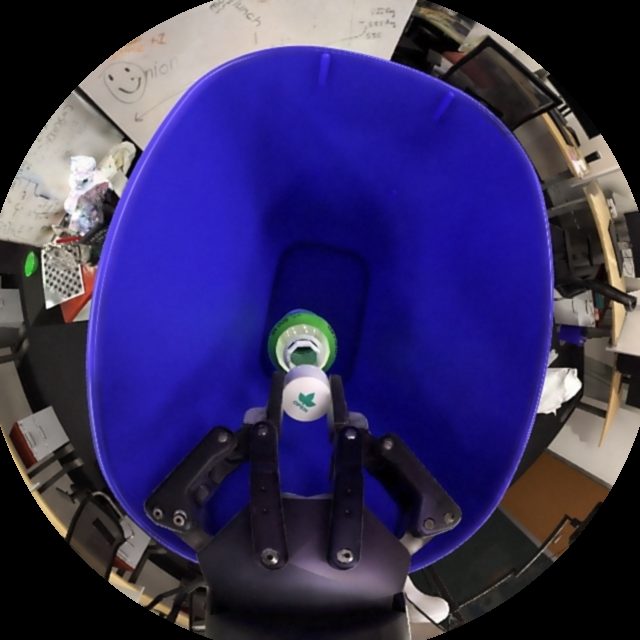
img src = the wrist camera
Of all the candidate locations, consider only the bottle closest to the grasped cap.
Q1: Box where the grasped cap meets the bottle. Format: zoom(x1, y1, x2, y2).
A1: zoom(250, 310, 370, 430)
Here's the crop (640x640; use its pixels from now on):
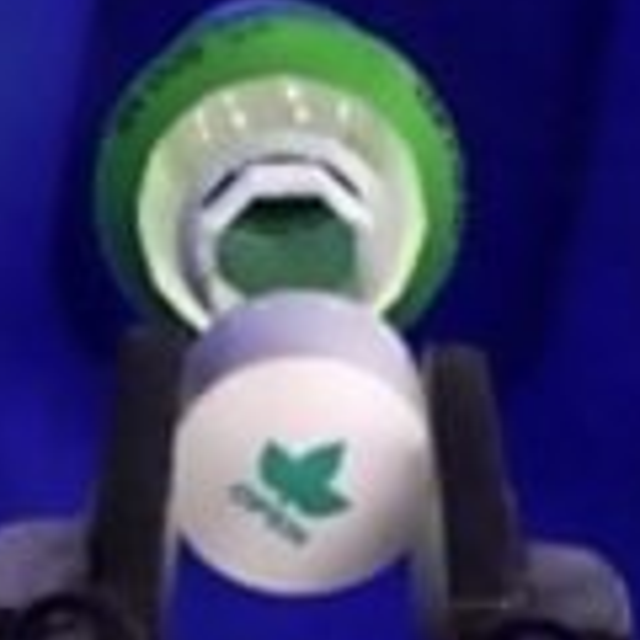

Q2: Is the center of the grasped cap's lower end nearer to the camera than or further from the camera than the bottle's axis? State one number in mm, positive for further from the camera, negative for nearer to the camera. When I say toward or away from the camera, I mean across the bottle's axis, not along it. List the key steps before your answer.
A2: Leading end at (298, 403), bottle at (288, 270)
Gap along the axis ≈ 14.0 mm
Pushed straight on, it lands at (294, 368)
Its miss has a component of 98.3 px further from the camera
Scale that way ≈ 7.26 px/mm
Offset = 98.3 / 7.26 = 13.5 mm
=> 13.5
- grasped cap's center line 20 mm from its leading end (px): (300, 479)
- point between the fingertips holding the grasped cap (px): (300, 387)
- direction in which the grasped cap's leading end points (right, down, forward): [-0.07, -0.15, 0.99]
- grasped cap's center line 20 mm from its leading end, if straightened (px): (304, 465)
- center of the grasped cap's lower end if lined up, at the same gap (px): (291, 297)
